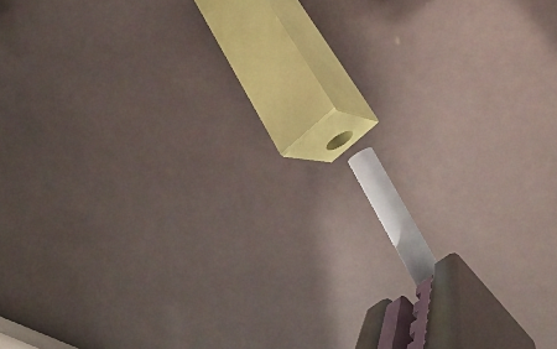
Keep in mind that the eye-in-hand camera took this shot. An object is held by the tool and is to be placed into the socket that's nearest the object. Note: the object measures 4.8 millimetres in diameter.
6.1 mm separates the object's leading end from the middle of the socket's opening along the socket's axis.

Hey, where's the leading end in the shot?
(360, 155)

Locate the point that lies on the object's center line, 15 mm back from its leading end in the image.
(403, 232)

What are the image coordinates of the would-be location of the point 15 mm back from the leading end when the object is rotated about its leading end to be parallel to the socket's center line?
(406, 228)

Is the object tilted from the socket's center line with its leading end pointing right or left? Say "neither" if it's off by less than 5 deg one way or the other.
neither

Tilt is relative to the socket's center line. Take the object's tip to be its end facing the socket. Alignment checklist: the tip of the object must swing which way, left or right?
left

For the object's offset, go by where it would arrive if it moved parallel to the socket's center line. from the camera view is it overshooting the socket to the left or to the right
to the right

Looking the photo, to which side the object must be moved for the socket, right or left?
Left

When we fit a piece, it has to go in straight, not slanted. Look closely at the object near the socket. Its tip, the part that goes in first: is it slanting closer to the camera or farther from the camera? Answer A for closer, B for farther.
A

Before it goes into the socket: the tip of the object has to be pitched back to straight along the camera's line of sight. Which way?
Away from the lens

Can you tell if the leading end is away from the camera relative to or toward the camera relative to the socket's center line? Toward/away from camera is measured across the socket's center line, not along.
Toward

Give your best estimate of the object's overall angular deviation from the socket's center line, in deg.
7
